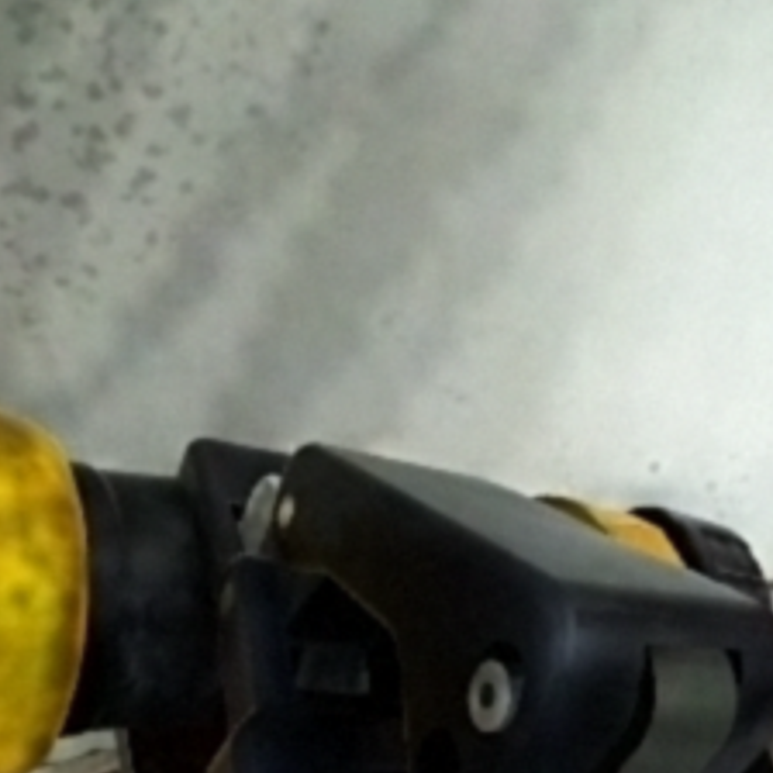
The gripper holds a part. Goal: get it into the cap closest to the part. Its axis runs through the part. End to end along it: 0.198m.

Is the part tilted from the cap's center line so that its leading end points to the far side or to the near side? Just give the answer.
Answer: far side
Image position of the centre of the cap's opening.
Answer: (634, 607)
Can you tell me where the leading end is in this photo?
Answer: (614, 605)
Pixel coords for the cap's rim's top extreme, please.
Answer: (644, 514)
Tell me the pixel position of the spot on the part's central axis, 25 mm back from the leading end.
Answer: (543, 604)
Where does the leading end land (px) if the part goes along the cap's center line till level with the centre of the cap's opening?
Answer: (640, 608)
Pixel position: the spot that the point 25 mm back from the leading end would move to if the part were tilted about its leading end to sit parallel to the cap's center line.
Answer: (529, 595)
